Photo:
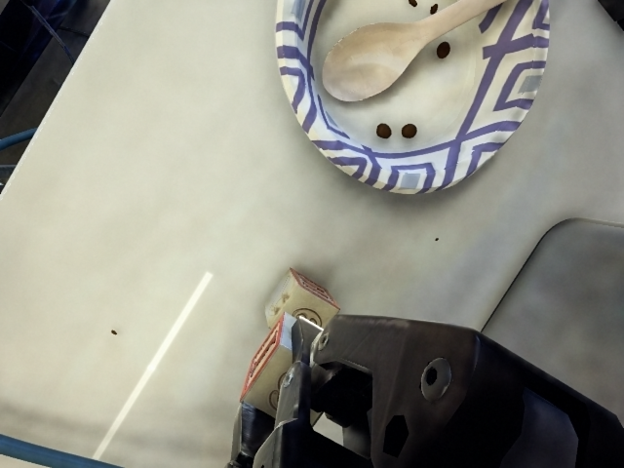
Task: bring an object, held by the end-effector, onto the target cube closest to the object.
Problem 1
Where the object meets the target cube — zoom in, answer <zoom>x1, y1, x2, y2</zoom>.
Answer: <zoom>200, 230, 410, 440</zoom>
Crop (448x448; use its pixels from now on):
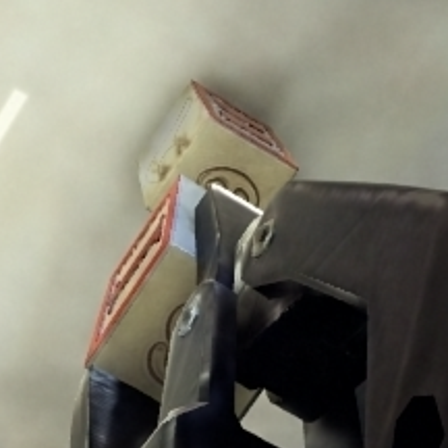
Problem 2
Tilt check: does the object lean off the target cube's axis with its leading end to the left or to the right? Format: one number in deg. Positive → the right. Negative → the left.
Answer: 10
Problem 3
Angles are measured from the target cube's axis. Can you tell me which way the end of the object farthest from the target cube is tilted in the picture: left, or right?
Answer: Left
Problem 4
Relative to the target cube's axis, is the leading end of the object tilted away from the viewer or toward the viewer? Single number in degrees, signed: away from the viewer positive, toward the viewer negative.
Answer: 5
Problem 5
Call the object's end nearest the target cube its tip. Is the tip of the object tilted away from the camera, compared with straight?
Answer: Yes
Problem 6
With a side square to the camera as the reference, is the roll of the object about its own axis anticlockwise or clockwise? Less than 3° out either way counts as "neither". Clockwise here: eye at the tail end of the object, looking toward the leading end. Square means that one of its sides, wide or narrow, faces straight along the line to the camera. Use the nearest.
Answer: clockwise
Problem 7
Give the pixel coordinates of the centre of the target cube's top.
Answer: x=224, y=189
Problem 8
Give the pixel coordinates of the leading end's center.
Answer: x=202, y=261
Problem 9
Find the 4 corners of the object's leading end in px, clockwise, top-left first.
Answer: x=180, y=172, x=297, y=245, x=223, y=346, x=107, y=278
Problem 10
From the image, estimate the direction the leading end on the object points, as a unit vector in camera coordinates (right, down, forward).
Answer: [-0.02, -0.18, 0.98]
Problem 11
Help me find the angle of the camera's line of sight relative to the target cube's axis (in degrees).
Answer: 28
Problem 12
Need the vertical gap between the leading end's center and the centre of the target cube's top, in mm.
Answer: 33
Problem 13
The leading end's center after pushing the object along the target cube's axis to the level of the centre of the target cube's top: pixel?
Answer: x=181, y=194
